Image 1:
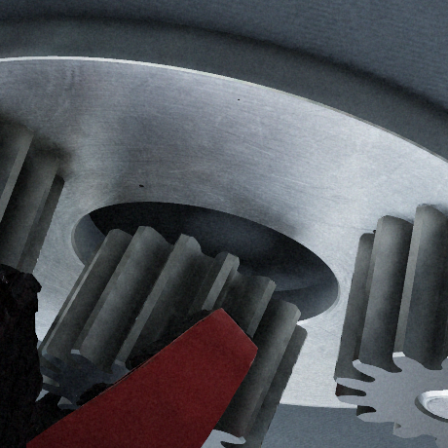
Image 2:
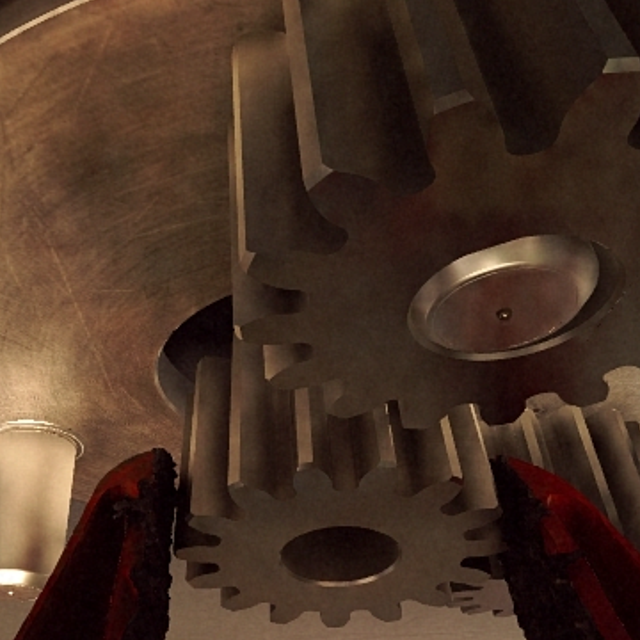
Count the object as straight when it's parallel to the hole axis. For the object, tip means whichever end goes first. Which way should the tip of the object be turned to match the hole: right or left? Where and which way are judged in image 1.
Left
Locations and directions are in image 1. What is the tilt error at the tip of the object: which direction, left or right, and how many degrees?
Right, 11°
